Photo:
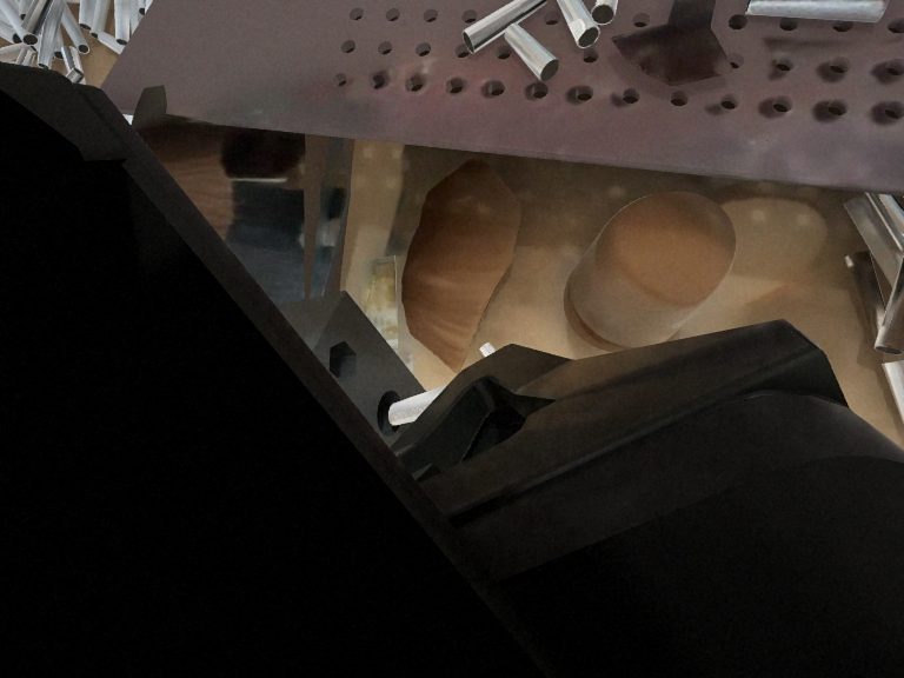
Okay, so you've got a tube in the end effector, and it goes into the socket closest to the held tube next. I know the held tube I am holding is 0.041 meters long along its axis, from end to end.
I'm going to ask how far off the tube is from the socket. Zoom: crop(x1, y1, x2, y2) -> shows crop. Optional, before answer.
crop(340, 360, 460, 480)
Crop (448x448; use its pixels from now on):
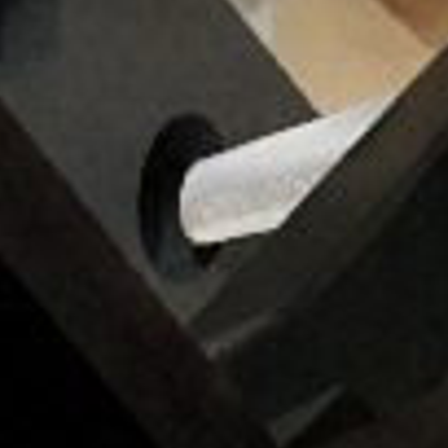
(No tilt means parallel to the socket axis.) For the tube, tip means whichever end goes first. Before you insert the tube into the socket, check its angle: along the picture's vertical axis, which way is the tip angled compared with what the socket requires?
Down
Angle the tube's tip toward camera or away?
toward
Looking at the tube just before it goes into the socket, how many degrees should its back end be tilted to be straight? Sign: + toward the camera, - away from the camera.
-12°
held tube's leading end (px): (204, 200)
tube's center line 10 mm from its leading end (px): (299, 173)
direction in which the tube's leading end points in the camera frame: [-0.72, 0.28, 0.64]
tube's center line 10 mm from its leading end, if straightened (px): (322, 193)
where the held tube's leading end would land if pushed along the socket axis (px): (188, 201)
